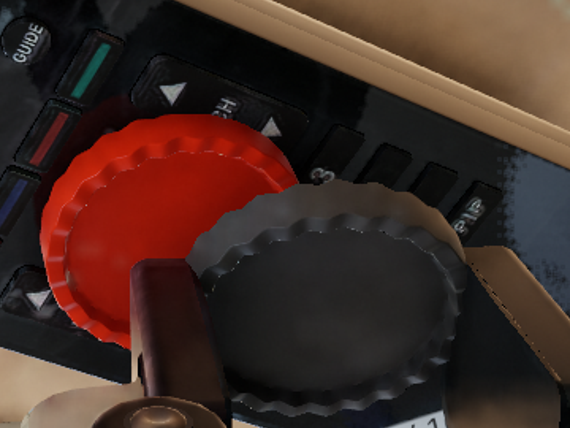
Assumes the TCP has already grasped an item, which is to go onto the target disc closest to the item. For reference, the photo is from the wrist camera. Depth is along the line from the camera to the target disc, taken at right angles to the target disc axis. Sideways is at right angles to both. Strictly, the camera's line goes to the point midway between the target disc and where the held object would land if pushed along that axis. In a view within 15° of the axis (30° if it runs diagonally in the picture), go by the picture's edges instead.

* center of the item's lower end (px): (317, 282)
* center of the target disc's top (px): (180, 251)
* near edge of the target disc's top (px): (136, 151)
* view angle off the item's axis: 47.8°
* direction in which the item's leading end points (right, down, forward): [-0.02, -0.65, 0.76]
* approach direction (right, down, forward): [-0.14, -0.54, 0.83]
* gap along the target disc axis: 12 mm
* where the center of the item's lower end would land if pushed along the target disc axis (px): (287, 217)

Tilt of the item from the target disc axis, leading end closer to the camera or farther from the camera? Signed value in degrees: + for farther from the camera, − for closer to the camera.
-4.0

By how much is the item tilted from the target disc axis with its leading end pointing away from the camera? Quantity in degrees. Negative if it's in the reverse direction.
-4.0

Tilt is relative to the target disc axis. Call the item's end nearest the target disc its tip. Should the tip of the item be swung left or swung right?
It should be swung left.
